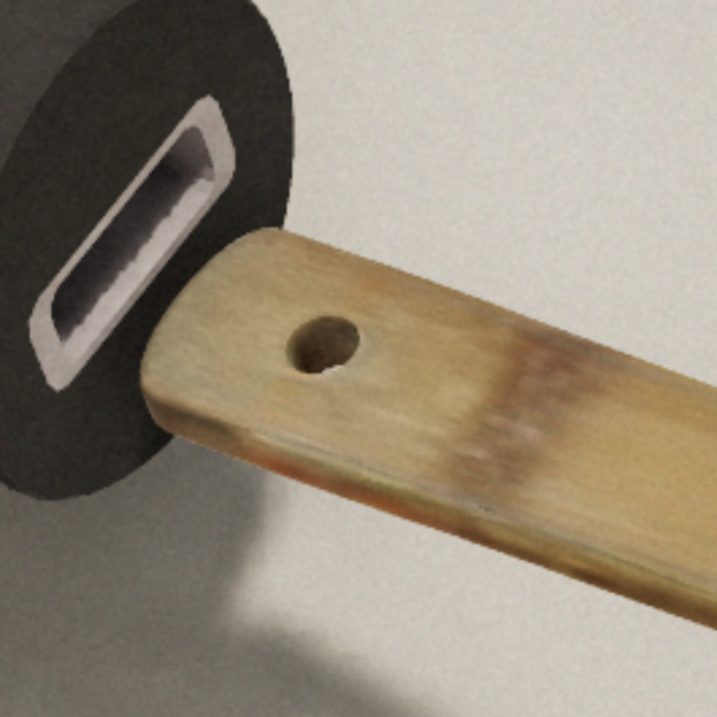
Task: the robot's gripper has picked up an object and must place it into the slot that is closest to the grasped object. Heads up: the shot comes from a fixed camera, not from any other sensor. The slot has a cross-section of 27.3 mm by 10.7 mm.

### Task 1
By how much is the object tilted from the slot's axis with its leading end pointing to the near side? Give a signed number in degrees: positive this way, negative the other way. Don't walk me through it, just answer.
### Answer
-1

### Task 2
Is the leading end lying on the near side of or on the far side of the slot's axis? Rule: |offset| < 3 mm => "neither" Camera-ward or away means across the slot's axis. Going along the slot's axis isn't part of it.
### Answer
far side

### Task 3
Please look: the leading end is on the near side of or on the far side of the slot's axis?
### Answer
far side

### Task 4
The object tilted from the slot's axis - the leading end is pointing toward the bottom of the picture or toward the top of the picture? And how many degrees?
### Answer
1° down

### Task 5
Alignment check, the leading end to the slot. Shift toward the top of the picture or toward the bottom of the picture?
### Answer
up
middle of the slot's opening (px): [133, 242]
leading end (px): [181, 315]
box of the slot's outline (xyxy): [44, 115, 220, 369]
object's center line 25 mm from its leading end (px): [376, 387]
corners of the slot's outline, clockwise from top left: [195, 115], [220, 183], [71, 369], [44, 302]
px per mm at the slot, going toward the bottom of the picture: 9.7
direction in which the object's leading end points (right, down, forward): [-0.81, -0.29, 0.51]
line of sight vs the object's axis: 58°
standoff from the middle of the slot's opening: 3.3 mm
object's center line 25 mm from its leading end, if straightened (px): [377, 391]
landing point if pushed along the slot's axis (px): [156, 305]
